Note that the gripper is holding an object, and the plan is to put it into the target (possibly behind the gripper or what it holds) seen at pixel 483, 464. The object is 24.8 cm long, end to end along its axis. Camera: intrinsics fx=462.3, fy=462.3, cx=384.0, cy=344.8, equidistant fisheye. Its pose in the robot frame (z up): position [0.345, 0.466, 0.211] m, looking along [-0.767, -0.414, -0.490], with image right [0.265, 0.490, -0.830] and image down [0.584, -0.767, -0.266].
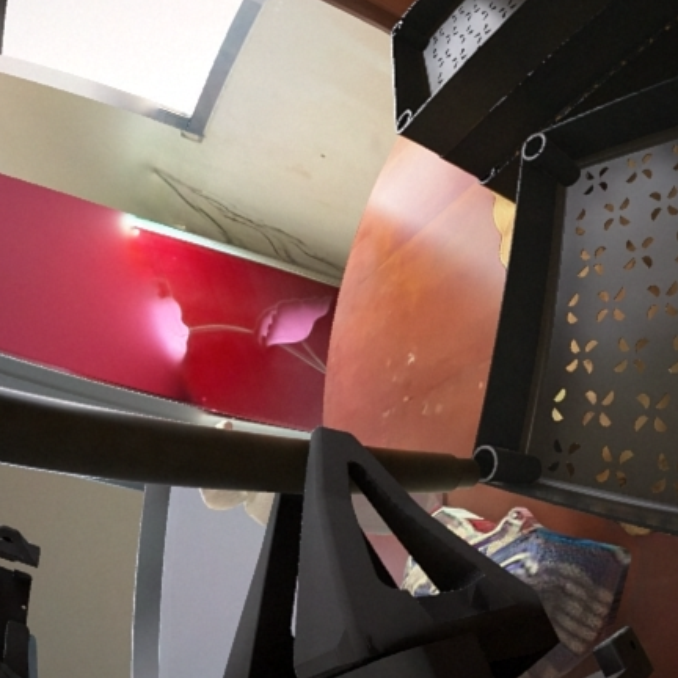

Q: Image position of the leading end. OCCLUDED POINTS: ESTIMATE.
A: [468, 473]
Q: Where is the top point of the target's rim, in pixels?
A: [485, 448]
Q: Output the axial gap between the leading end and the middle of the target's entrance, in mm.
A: 9.6 mm
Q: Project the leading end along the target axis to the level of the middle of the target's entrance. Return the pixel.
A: [483, 475]
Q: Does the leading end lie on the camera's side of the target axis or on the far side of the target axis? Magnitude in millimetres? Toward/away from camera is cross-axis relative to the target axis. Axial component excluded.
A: Camera's side, 1.3 mm
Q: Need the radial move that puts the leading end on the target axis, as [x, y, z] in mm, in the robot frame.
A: [-4.4, 2.7, 0.0]
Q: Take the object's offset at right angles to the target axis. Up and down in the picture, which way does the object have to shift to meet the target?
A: Up
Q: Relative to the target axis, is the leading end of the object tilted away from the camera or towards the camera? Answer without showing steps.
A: Away
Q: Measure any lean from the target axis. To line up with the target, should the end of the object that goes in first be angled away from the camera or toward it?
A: toward
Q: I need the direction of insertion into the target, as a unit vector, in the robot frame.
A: [0.00, 0.00, -1.00]
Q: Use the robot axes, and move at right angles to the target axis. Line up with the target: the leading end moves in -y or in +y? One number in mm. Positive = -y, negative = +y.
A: -2.7
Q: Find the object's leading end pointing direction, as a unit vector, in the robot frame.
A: [-0.22, -0.12, -0.97]
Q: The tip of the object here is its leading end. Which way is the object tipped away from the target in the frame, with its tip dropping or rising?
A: rising
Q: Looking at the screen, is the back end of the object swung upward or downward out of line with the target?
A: downward
